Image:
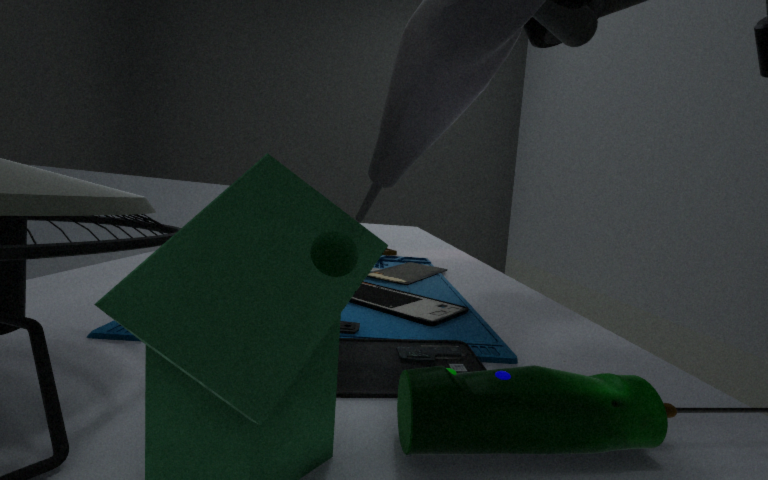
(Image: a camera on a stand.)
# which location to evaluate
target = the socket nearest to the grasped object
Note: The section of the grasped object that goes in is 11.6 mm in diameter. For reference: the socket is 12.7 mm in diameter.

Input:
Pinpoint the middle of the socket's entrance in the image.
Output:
(334, 253)

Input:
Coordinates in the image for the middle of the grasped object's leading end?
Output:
(359, 218)

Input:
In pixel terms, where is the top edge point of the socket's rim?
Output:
(336, 231)

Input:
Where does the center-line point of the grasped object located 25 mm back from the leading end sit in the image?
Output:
(395, 151)

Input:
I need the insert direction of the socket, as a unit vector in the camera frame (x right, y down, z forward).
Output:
[-0.34, 0.39, 0.86]

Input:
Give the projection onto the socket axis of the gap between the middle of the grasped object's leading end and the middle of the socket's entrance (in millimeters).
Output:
12

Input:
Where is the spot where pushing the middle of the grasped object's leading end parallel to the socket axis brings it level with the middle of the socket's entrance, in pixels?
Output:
(346, 237)

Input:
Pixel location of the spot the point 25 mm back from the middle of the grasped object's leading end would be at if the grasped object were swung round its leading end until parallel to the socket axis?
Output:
(397, 159)

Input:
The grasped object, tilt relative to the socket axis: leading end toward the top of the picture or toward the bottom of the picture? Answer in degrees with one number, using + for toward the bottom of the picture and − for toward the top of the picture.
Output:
4

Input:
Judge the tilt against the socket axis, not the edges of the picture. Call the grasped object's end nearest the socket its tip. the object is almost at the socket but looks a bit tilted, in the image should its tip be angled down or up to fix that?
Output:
its tip should be angled up.

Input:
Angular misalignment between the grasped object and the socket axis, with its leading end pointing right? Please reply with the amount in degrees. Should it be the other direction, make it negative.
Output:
1

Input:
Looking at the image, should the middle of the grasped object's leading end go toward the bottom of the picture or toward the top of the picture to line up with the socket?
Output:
Down

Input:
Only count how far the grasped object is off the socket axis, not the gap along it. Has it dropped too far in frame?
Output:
No
